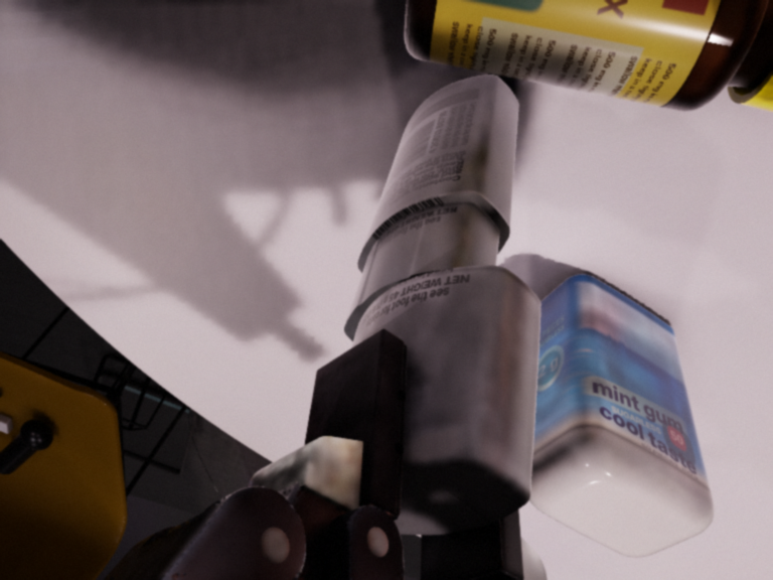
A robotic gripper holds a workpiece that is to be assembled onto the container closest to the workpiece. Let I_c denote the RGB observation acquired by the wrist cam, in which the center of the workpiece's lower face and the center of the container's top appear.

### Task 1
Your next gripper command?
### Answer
Swing the workpiece's rear end 7° closer to the camera, pivoting on its leading end. Shift the workpiece 0.007 m left and 0.008 m farther from the camera. Then slide it straight on.
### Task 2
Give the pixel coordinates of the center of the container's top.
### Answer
(414, 319)
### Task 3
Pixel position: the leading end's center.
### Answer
(443, 318)
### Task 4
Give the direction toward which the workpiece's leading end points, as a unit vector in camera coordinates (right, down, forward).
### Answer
[0.18, -0.76, 0.63]
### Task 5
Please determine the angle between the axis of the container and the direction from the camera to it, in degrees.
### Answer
47
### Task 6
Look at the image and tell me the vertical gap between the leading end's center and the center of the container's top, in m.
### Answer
0.005
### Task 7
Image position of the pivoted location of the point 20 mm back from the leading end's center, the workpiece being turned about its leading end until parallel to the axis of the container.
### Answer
(432, 383)
